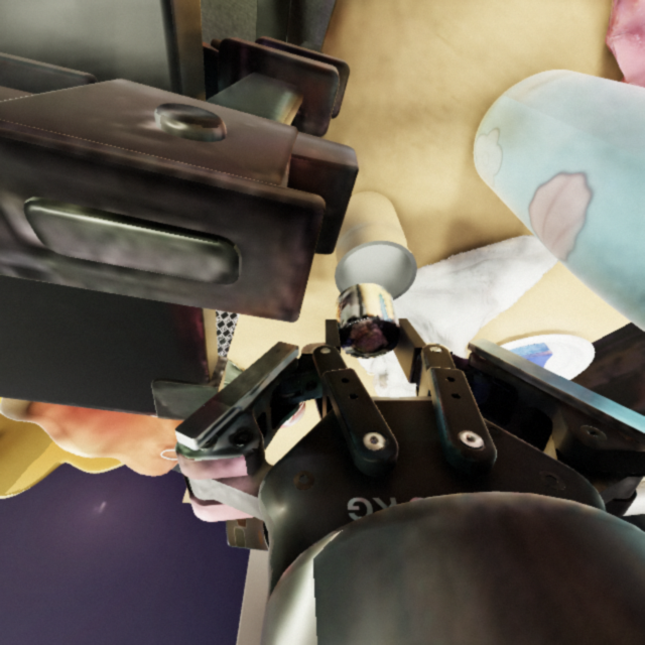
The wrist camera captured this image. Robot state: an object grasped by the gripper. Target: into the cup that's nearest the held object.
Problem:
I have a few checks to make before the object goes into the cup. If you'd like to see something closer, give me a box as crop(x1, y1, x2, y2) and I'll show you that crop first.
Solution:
crop(240, 170, 430, 360)
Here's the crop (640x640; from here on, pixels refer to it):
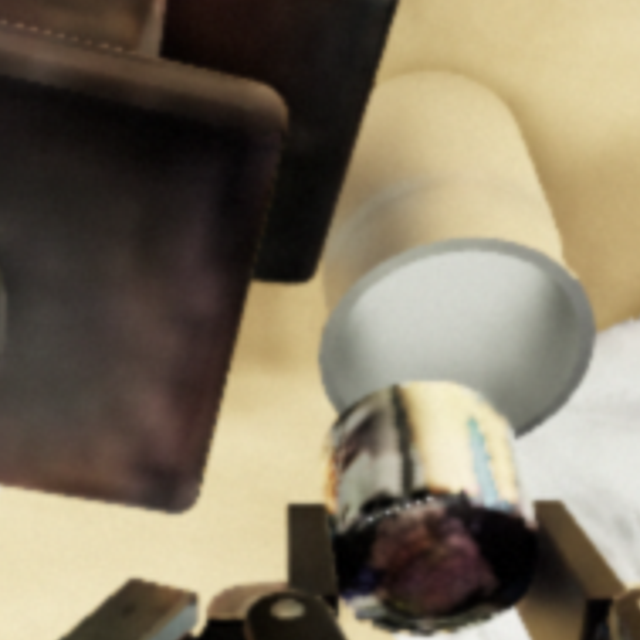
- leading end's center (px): [415, 457]
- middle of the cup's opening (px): [454, 357]
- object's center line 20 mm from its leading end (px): [426, 531]
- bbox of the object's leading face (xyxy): [319, 378, 514, 525]
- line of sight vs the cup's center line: 39°
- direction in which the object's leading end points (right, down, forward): [0.01, -0.70, 0.71]
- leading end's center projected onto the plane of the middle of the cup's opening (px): [405, 366]
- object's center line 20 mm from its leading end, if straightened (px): [424, 536]

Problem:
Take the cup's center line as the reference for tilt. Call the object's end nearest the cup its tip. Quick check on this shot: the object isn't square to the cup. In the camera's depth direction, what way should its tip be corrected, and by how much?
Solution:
Toward the camera, 3°

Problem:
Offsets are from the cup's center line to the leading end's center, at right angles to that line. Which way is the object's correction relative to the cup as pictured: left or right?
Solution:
Right

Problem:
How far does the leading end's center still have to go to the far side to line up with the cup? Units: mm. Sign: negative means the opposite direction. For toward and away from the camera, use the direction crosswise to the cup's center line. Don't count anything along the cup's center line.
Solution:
0
